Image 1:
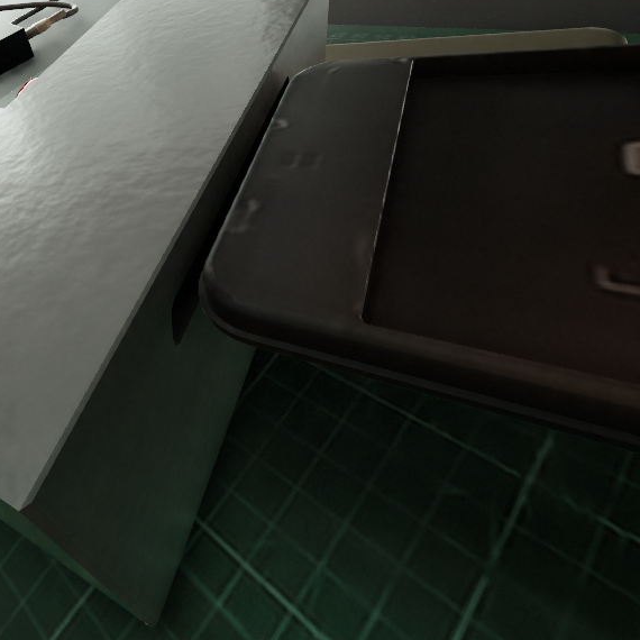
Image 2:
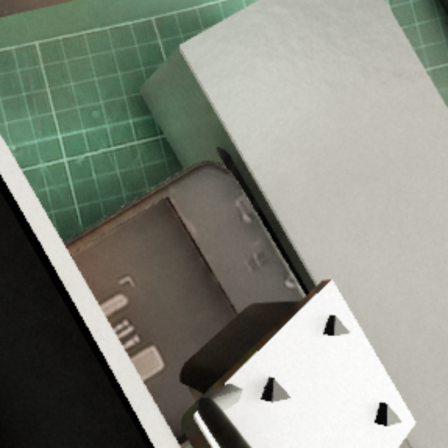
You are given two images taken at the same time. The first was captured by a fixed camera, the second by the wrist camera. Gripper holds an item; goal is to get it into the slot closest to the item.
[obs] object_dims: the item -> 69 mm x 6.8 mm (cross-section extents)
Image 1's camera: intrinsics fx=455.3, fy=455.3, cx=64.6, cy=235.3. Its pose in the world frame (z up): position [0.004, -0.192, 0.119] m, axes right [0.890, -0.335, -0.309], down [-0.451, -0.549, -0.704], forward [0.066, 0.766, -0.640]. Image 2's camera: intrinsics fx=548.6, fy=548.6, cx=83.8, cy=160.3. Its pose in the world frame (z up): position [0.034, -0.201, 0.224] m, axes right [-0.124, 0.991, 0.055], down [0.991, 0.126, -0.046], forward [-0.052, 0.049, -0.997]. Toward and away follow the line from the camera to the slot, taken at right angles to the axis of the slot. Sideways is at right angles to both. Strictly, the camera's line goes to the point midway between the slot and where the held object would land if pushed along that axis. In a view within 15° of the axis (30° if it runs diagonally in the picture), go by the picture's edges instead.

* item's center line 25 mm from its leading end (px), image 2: x=208, y=292
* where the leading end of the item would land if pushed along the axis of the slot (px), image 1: x=239, y=168

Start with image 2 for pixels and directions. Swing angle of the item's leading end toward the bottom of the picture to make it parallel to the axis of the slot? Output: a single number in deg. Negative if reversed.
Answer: 1

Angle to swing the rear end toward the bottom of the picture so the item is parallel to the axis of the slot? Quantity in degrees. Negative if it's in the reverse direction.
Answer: -1
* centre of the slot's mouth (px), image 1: x=243, y=185

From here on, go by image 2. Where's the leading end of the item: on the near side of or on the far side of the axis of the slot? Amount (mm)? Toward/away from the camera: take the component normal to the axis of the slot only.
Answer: 5 mm to the near side

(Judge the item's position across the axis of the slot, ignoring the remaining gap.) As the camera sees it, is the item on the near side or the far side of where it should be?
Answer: the near side
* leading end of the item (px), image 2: x=278, y=248
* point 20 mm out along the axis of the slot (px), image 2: x=222, y=281
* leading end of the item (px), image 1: x=247, y=169
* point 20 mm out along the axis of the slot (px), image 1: x=365, y=197
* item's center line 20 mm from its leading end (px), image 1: x=379, y=177
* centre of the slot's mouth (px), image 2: x=278, y=247
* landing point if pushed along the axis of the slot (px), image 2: x=282, y=246
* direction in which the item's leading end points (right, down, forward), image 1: [-0.81, -0.15, 0.57]
